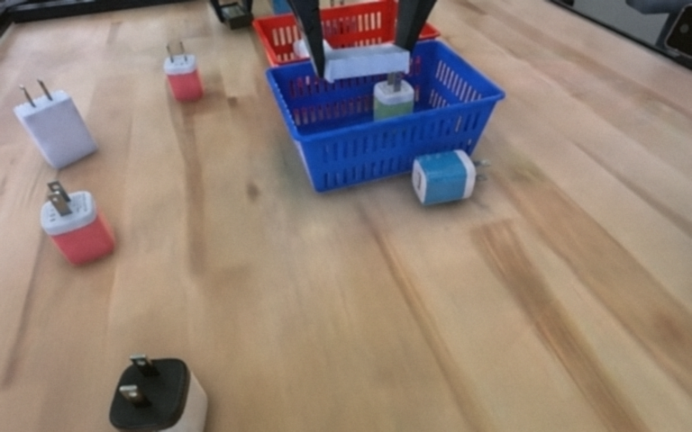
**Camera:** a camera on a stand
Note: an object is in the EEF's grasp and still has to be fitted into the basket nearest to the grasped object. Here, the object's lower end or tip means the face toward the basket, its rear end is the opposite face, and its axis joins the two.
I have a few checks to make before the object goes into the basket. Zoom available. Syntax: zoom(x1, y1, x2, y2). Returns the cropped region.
zoom(140, 0, 570, 430)
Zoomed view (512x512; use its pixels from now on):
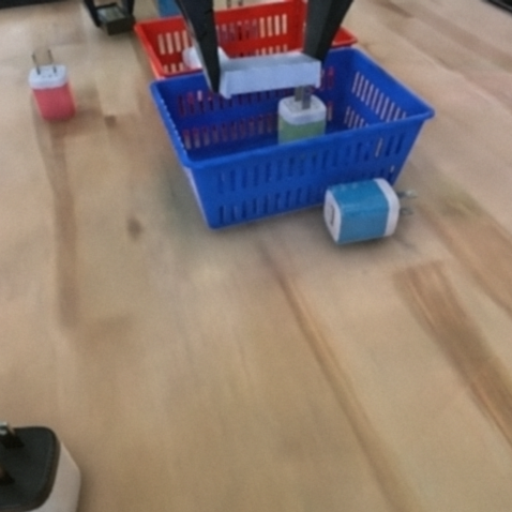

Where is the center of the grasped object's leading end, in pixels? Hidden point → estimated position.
x=265, y=86

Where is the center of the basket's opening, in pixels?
x=283, y=96

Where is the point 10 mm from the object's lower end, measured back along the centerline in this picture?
x=264, y=69

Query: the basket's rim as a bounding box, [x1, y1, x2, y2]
[153, 48, 431, 162]

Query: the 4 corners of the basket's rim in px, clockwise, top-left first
x=153, y=82, x=351, y=48, x=431, y=112, x=189, y=162

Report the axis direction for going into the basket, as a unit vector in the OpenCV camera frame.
[0.04, 0.72, 0.70]

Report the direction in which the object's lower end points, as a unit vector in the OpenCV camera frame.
[0.04, 0.84, 0.54]

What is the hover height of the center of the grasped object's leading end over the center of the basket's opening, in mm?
7.3

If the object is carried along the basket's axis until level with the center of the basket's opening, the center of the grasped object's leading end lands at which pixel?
x=265, y=97

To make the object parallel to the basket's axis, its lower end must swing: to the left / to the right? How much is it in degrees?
1° left

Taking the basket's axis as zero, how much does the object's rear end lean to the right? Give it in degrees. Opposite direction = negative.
-1

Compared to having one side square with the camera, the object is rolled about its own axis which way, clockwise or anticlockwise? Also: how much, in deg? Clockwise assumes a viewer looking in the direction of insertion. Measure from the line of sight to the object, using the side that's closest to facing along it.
19° anticlockwise

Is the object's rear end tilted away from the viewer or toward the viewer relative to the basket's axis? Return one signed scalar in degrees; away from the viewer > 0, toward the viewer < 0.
12

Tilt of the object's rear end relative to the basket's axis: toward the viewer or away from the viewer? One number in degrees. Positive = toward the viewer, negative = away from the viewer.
-12
